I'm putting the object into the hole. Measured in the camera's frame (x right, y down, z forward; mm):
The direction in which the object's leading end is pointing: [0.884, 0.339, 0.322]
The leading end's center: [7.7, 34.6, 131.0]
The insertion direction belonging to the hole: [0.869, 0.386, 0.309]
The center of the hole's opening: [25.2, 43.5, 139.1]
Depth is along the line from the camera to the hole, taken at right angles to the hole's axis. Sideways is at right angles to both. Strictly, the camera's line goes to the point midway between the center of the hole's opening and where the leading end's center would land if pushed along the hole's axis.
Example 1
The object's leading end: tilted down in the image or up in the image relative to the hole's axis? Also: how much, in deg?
2.9 degrees up
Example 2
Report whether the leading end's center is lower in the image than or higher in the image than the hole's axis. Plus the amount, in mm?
0.5 mm higher
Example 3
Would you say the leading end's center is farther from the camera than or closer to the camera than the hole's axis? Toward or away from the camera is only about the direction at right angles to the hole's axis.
Closer
